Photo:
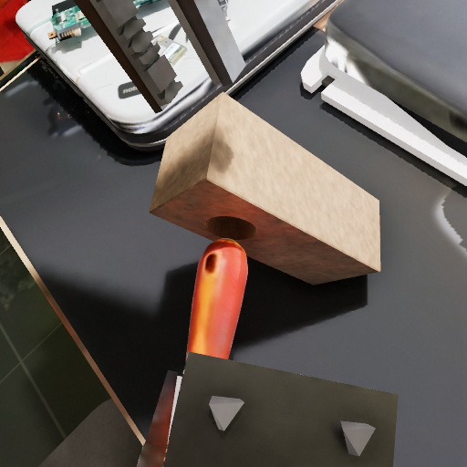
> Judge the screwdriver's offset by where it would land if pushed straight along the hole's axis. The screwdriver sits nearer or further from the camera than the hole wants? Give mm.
Further, 4.2 mm.

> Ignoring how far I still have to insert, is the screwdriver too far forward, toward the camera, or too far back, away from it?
It's too far back.

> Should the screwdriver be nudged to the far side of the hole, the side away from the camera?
No
